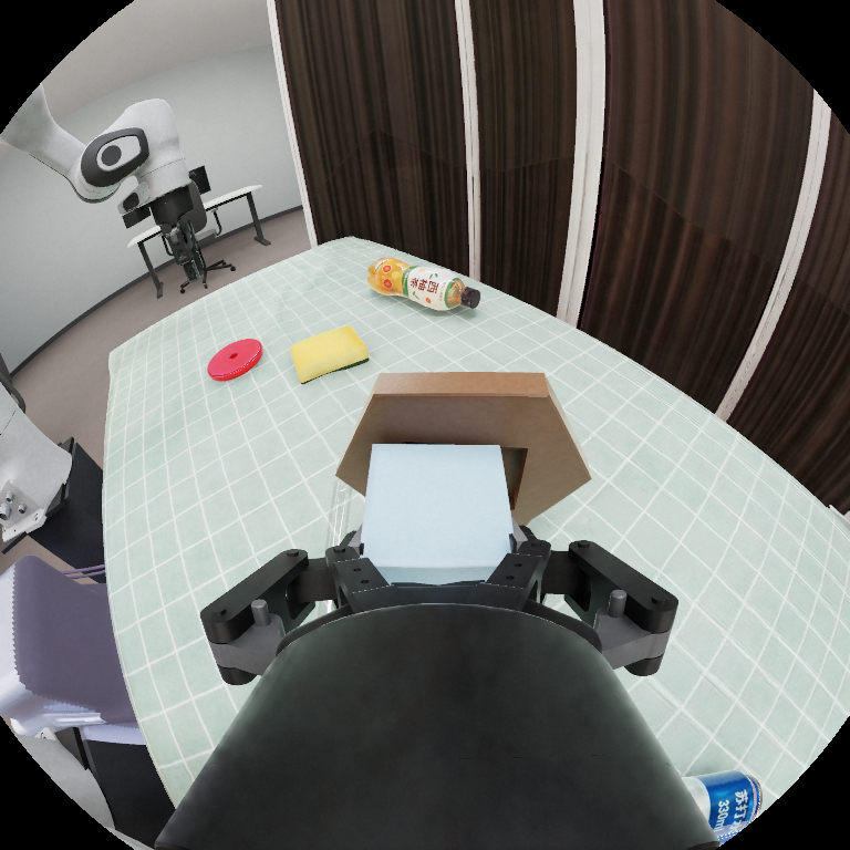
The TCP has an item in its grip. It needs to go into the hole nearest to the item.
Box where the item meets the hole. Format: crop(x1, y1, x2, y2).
crop(210, 330, 560, 680)
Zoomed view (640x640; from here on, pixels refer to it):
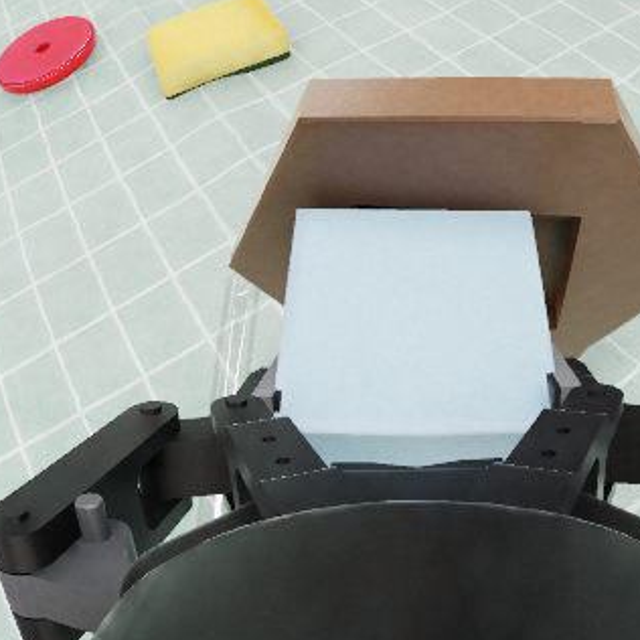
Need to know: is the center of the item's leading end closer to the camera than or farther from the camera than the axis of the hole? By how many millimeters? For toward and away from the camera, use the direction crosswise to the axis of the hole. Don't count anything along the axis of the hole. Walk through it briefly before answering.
Leading end at (413, 277), hole at (461, 276)
Gap along the axis ≈ 4.1 mm
Pushed straight in, it lands at (413, 267)
Its miss has a component of 5.9 px closer to the camera
Scale that way ≈ 1.68 px/mm
Offset = 5.9 / 1.68 = 3.5 mm
Final answer: Closer, 3.5 mm
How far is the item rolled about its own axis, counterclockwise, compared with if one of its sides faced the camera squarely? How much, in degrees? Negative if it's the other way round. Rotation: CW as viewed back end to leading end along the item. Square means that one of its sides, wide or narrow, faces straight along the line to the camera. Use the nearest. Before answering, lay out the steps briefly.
Across its leading end, its midline runs from (305, 280) to (521, 273)
Square to the camera, that would run from (304, 278) to (521, 275)
So it's rolled about 2° counterclockwise
Final answer: +2
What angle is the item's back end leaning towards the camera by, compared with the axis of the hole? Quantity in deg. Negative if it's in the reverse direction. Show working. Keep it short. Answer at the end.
If it were straight, the item would be seen about 57° from end-on
It's seen about 54° from end-on
Its back end leans 57 - 54 = 3° closer to the camera, so its leading end points farther from the camera
Final answer: +3
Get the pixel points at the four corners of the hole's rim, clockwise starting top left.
(338, 205), (584, 207), (556, 329), (367, 326)
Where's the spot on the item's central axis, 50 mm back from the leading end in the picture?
(413, 420)
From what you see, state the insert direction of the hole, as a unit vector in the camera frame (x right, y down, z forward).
[0.09, -0.74, 0.67]
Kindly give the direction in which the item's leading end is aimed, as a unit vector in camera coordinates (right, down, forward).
[0.01, -0.71, 0.71]
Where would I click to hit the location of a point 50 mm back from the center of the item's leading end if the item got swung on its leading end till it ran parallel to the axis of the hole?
(399, 422)
